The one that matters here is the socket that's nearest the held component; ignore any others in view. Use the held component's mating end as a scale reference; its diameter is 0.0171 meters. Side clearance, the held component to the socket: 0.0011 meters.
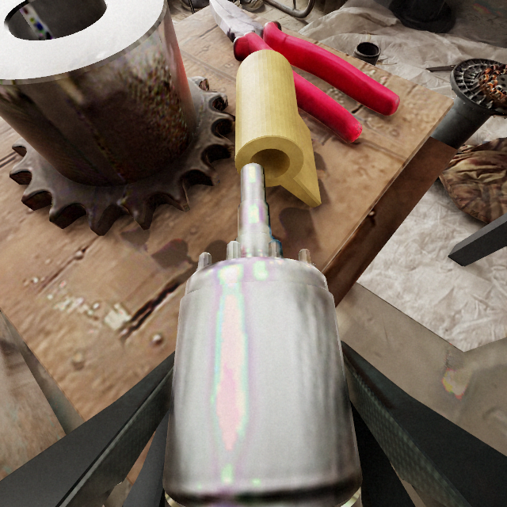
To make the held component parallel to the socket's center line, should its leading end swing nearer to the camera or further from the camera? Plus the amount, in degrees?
Nearer, 0.5°
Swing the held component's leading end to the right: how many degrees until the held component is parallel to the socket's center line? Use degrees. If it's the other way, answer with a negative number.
0.4
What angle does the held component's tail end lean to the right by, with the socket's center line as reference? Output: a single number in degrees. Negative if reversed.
0.4
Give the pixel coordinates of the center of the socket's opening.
[269, 164]
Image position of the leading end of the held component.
[252, 170]
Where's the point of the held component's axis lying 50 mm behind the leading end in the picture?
[255, 270]
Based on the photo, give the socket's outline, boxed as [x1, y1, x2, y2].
[248, 148, 290, 178]
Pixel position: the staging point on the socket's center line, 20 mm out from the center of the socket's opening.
[271, 199]
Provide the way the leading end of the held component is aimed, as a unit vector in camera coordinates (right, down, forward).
[-0.03, -0.91, 0.42]
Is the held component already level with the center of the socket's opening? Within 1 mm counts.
No
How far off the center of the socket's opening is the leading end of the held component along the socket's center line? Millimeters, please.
3 mm
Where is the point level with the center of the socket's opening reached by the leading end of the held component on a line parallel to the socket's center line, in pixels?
[252, 165]
